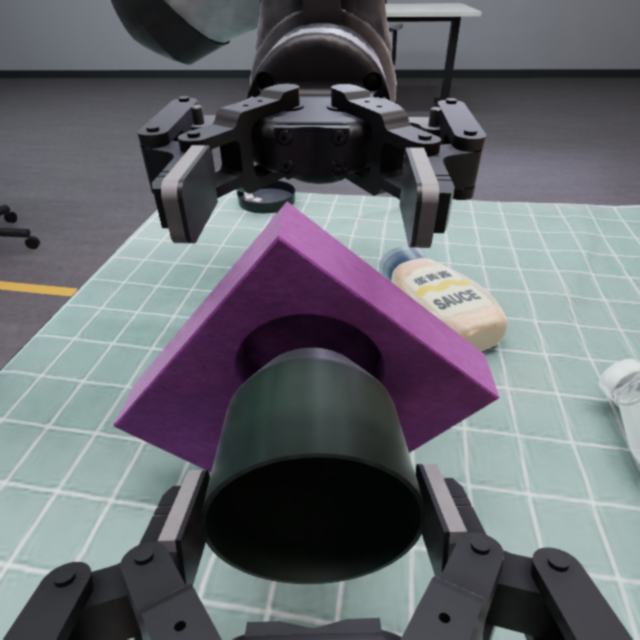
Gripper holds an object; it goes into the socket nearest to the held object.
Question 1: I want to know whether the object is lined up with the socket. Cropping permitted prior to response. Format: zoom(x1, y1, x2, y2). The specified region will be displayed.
zoom(140, 200, 530, 590)
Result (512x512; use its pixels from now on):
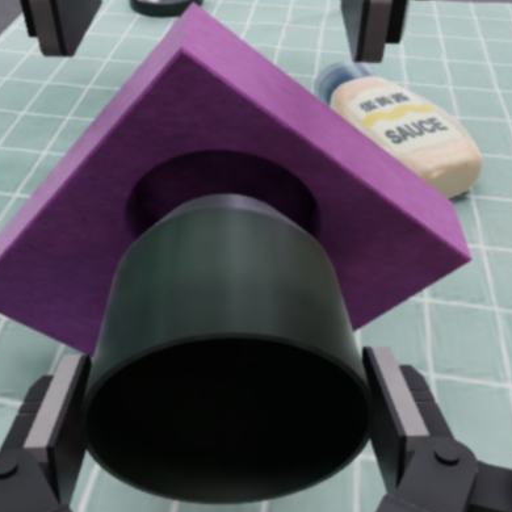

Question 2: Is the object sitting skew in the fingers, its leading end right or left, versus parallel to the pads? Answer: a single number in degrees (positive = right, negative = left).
0

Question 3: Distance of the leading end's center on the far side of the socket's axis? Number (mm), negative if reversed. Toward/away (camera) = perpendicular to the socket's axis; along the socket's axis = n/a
7.0

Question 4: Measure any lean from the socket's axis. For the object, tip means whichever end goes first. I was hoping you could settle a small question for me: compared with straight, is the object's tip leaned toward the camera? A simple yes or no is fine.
No

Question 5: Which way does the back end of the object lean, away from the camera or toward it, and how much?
Toward the camera, 4 degrees.

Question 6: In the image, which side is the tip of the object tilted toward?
Left

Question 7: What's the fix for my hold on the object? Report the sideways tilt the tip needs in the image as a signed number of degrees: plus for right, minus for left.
4°

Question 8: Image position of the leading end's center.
[224, 248]

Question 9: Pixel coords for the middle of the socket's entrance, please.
[222, 228]

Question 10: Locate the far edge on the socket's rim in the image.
[217, 291]

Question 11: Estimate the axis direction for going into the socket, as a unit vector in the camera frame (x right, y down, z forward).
[0.05, -0.62, 0.79]

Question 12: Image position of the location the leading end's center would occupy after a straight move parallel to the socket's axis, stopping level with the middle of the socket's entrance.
[224, 242]
